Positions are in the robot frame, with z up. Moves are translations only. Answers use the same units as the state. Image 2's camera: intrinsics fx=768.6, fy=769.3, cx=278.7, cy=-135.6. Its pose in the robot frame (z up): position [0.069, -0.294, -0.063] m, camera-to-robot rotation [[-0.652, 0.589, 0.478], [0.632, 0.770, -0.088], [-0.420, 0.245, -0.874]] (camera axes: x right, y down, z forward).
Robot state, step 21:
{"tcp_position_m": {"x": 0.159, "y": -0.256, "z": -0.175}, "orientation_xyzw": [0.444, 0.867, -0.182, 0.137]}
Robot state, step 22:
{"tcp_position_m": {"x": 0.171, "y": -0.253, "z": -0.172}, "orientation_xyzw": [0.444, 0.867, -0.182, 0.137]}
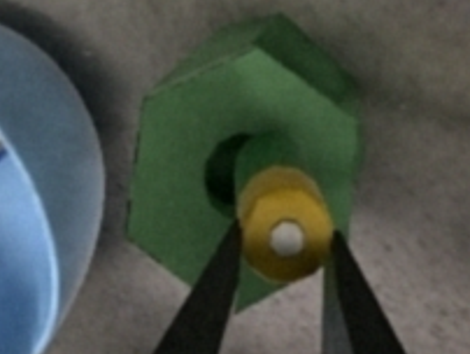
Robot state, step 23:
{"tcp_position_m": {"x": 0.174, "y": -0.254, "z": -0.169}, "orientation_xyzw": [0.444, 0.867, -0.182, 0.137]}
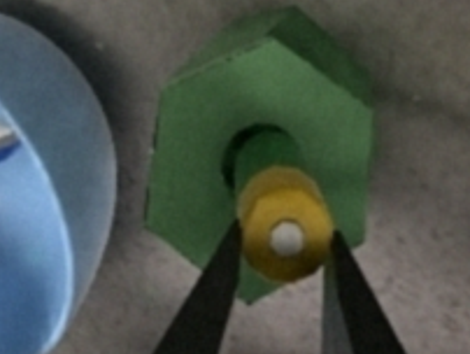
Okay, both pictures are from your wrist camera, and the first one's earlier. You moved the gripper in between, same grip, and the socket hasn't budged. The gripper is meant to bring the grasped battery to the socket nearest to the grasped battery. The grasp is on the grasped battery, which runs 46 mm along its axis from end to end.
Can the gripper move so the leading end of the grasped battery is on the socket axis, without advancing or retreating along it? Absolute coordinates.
{"x": 0.175, "y": -0.255, "z": -0.168}

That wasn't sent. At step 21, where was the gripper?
{"x": 0.159, "y": -0.256, "z": -0.175}
